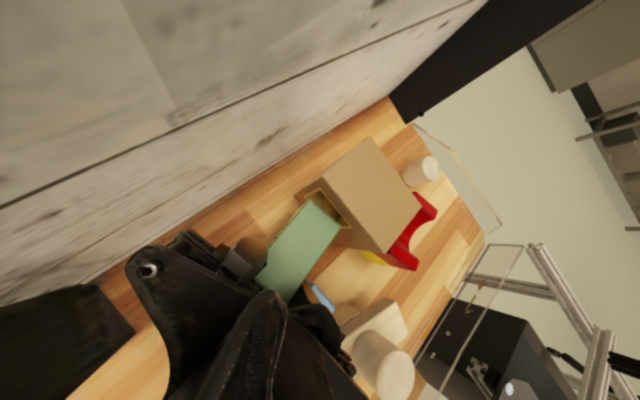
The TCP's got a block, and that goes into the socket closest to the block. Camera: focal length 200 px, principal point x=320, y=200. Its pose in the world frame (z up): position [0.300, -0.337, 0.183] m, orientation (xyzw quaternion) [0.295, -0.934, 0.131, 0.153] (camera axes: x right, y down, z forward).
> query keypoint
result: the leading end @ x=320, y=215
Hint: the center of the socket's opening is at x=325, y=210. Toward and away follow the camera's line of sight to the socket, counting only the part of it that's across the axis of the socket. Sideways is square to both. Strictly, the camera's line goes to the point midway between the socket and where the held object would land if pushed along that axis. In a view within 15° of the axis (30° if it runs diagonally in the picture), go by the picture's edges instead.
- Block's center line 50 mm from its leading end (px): x=274, y=272
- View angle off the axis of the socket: 69 degrees
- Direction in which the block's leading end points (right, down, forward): [0.59, -0.71, 0.38]
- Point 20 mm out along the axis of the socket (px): x=307, y=228
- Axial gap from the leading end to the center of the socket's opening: 6.8 mm
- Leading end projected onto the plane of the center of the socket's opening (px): x=326, y=209
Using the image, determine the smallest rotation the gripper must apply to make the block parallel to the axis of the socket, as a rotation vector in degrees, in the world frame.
[-1, 0, -7]
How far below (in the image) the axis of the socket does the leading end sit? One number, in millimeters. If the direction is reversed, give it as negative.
-0.4
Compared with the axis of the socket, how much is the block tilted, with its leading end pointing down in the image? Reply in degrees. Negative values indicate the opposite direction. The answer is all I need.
-7
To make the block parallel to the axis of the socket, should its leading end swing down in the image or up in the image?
Down
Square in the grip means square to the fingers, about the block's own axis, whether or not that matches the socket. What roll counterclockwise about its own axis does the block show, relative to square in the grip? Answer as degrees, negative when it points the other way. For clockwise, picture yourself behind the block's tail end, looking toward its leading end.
6
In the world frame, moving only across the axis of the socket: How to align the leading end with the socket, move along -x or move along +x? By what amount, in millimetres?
-x, 0.9 mm
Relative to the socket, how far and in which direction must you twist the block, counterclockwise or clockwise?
Twist it 6° clockwise.
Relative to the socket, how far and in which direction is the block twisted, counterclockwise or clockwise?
It's twisted 6° counterclockwise.
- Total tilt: 7 degrees
